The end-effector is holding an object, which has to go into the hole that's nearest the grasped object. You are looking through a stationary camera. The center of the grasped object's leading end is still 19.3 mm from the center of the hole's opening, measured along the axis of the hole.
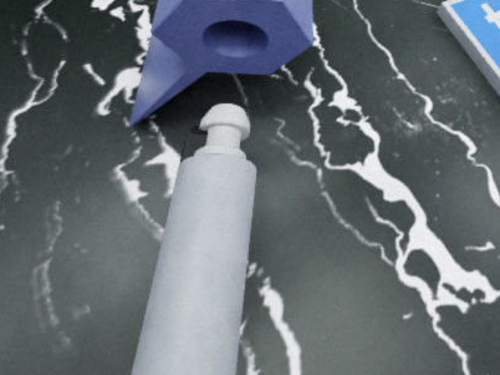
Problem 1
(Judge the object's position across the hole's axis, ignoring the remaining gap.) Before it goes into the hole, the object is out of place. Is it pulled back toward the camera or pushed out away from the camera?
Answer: Pushed out

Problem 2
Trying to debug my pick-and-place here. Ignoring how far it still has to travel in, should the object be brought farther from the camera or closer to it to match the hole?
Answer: Closer

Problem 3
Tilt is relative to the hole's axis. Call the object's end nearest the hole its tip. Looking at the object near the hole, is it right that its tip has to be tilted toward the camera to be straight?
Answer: Yes

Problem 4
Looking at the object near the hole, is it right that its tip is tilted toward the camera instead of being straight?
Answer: No

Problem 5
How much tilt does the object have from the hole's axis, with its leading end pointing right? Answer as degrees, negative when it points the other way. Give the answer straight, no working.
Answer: +3
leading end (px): [228, 111]
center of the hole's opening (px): [235, 39]
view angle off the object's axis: 61 degrees
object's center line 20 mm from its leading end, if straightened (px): [219, 199]
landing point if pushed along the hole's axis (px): [234, 43]
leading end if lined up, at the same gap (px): [229, 107]
